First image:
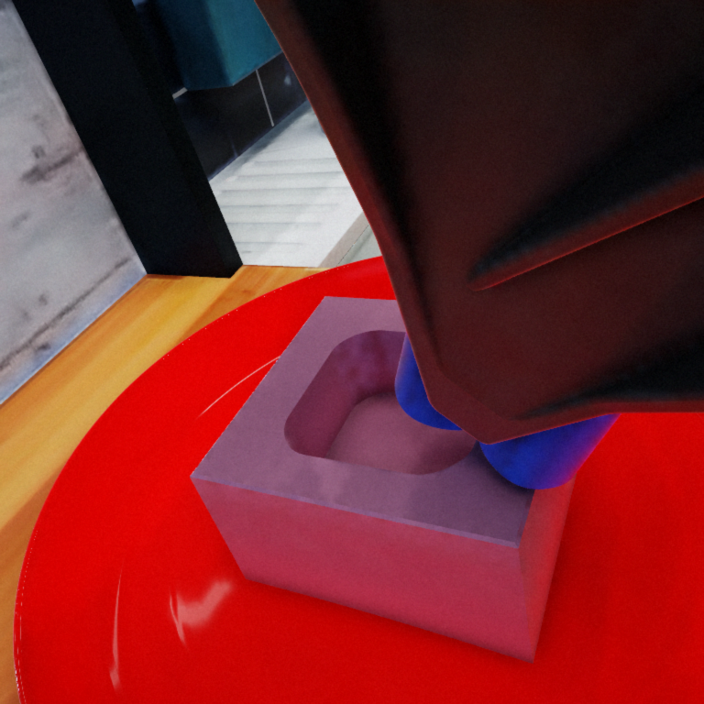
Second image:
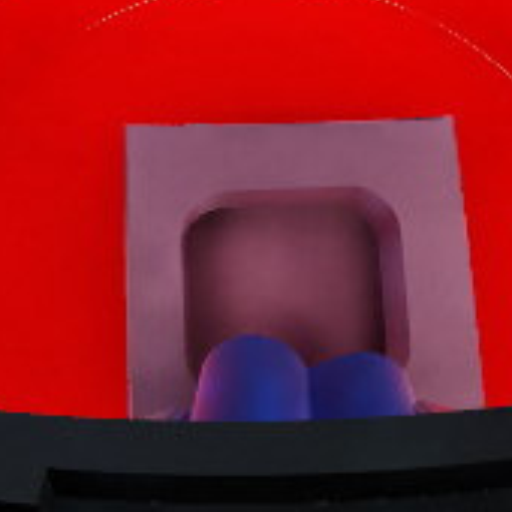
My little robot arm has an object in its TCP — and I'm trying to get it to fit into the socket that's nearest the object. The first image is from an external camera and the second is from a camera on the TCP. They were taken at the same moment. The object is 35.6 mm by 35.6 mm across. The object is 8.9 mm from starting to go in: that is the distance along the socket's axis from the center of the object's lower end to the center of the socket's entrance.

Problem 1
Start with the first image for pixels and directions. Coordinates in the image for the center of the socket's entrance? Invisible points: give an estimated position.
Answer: [394, 392]
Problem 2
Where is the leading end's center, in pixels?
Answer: [508, 383]
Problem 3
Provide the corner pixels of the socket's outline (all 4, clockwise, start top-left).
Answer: [347, 327], [514, 340], [459, 483], [266, 447]
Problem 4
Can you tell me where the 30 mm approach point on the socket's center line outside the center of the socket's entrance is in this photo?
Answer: [364, 273]
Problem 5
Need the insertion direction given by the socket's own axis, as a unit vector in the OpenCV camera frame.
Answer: [0.22, 0.78, 0.59]
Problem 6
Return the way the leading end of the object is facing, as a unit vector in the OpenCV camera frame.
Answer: [-0.08, 0.60, 0.80]
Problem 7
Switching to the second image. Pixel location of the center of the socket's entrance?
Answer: [296, 294]
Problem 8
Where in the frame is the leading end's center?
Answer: [295, 433]
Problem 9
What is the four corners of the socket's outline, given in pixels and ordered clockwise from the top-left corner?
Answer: [180, 190], [396, 182], [415, 392], [187, 408]
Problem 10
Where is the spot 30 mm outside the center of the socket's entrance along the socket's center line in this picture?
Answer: [322, 279]
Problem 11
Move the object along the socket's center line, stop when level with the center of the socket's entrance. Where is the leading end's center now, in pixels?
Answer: [288, 431]
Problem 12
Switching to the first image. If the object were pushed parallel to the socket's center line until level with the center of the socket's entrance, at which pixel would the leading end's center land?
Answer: [512, 418]
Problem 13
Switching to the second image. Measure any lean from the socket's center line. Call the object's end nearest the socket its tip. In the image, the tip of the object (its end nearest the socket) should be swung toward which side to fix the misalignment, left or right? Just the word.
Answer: left
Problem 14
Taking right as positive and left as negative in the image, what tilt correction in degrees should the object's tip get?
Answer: -6°
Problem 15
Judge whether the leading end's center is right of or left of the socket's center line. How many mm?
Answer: 1 mm left
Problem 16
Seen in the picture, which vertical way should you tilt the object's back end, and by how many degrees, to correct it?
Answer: Up, 23°
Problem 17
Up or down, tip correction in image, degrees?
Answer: Down 23°
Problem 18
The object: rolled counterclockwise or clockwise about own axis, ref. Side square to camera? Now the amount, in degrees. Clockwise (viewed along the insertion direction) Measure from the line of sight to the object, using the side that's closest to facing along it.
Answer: 13° clockwise
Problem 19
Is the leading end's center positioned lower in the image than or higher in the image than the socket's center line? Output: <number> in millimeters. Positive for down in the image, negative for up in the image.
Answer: 26
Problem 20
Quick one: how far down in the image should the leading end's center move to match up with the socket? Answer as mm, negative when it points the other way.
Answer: -26
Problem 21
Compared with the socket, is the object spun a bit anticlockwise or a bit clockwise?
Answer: clockwise
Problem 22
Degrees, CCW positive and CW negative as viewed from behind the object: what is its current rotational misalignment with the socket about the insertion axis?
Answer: -13°
